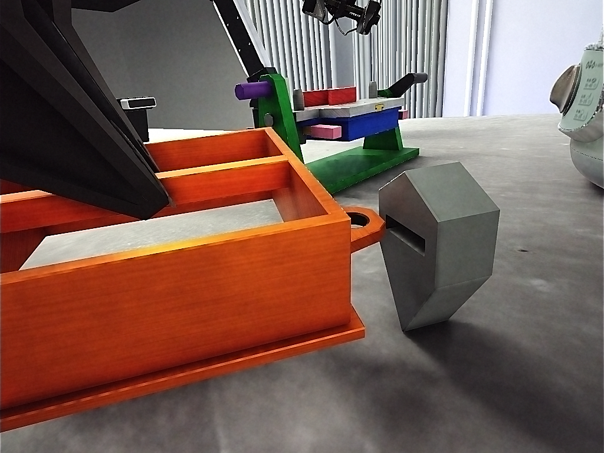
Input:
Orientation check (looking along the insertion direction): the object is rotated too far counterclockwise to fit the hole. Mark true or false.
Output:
False
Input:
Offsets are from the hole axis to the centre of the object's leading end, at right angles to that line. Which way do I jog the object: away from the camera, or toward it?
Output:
toward
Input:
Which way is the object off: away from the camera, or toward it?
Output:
away
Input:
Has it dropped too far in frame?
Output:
No
